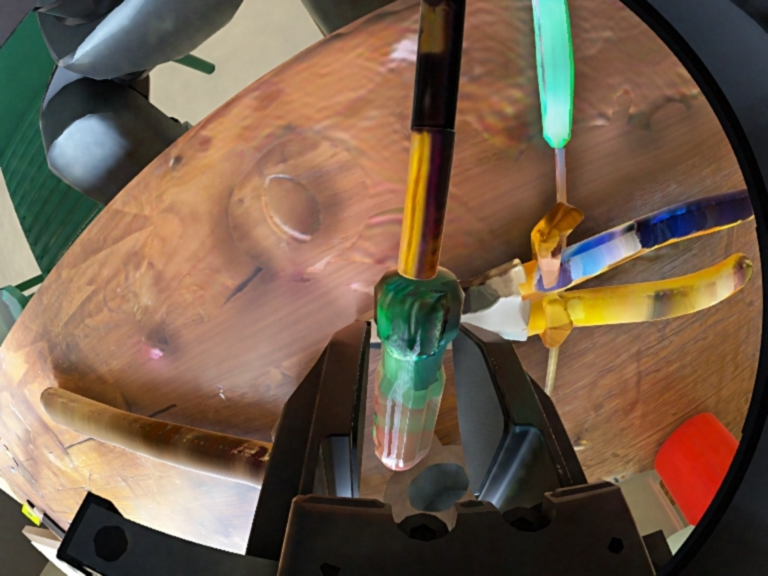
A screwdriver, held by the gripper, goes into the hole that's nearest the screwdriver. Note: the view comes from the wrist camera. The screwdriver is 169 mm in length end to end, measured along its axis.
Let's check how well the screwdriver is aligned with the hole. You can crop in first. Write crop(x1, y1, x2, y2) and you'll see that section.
crop(230, 290, 500, 560)
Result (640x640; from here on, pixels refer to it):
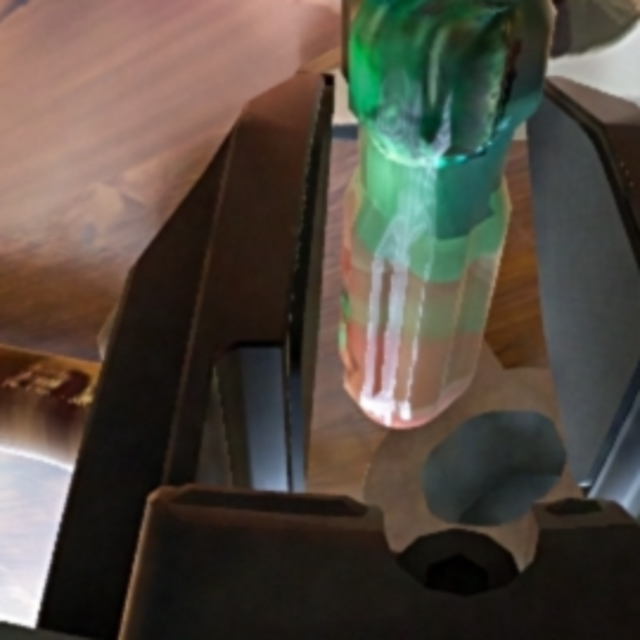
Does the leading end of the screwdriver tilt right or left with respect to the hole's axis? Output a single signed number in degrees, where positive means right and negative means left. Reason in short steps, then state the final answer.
Leading end at [402, 393]
50 mm back along its center line: [432, 181]
If it were straight, that would be at [292, 162]
The difference has a component of 118.8 px right
At about 7.21 px/mm, that's 118.8 / 7.21 = 16.5 mm
Its back end leans asin(16.5 / 50) = 19° that way, so its leading end points left
=> -19
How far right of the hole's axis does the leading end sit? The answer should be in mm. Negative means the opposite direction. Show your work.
Leading end at [402, 393], hole at [492, 465]
Gap along the axis ≈ 20.6 mm
Pushed straight in, it lands at [436, 462]
Its miss has a component of 48.5 px left
Scale that way ≈ 5.43 px/mm
Offset = 48.5 / 5.43 = 8.9 mm
=> -8.9
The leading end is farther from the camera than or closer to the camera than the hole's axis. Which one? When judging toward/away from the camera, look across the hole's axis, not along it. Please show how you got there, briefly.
Leading end at [402, 393], hole at [492, 465]
Gap along the axis ≈ 20.6 mm
Pushed straight in, it lands at [436, 462]
Its miss has a component of 26.4 px farther from the camera
Scale that way ≈ 3.93 px/mm
Offset = 26.4 / 3.93 = 6.7 mm
=> Farther
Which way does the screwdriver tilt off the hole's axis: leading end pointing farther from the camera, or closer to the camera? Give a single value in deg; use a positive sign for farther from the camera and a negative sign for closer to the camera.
16
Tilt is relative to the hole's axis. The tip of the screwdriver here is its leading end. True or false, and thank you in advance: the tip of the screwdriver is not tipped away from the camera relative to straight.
False
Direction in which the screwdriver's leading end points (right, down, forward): [-0.05, 0.88, 0.48]
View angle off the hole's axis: 40°
